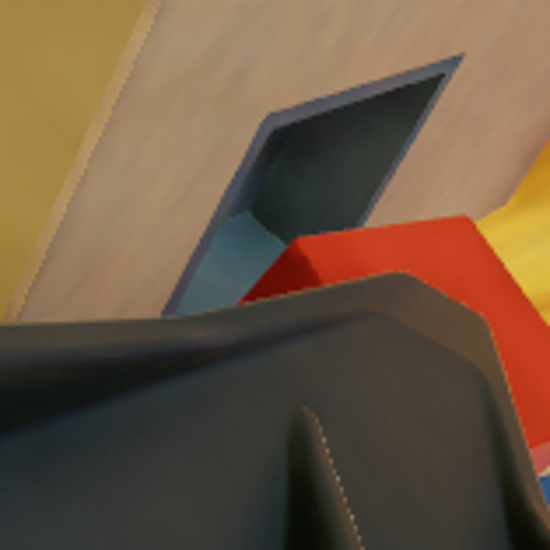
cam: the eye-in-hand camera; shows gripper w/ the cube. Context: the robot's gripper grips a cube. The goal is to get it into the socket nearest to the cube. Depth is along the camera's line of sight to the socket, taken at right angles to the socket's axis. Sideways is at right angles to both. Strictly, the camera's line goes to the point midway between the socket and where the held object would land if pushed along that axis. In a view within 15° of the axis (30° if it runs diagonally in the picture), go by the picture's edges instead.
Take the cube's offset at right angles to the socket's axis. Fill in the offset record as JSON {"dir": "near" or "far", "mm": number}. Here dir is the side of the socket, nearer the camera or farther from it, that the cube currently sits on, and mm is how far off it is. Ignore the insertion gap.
{"dir": "far", "mm": 6}
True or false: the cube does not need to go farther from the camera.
True
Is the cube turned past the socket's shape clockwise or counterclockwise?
clockwise
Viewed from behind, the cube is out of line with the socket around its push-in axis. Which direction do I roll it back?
Counterclockwise
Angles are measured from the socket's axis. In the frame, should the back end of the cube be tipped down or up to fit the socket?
up
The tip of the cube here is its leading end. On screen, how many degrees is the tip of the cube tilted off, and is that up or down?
14°, up
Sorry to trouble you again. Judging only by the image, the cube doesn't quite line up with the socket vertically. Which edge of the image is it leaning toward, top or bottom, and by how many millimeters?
Bottom, 6 mm
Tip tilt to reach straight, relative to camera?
4° toward the camera.
